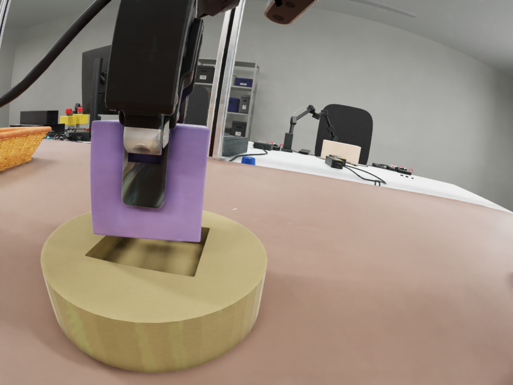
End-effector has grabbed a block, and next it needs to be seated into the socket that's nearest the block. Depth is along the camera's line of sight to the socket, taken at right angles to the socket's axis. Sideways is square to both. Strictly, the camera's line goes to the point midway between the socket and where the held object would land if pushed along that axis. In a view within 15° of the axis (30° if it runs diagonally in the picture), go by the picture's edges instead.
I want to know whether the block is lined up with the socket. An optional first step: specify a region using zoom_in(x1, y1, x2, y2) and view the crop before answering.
zoom_in(10, 120, 220, 330)
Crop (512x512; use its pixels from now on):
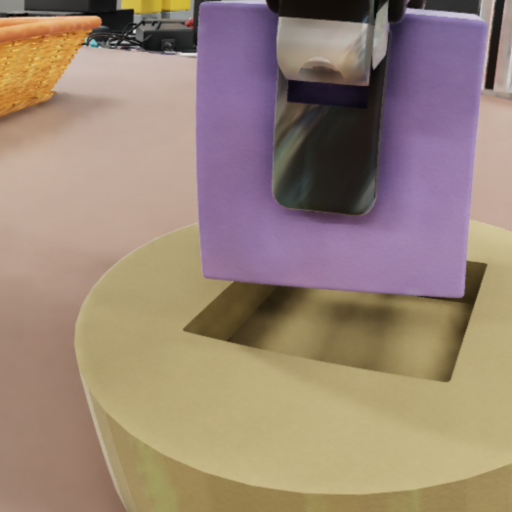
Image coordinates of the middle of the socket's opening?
(349, 294)
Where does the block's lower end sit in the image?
(347, 242)
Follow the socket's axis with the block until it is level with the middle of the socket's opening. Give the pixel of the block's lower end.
(347, 286)
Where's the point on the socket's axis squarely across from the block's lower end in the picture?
(349, 249)
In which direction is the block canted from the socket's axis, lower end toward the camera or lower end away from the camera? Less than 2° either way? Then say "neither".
neither
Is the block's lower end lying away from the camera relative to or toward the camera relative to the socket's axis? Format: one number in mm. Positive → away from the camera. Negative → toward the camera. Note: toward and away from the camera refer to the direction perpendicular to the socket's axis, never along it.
4.9
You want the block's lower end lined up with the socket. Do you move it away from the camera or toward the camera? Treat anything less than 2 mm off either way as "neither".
Toward
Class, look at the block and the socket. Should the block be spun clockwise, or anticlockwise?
clockwise
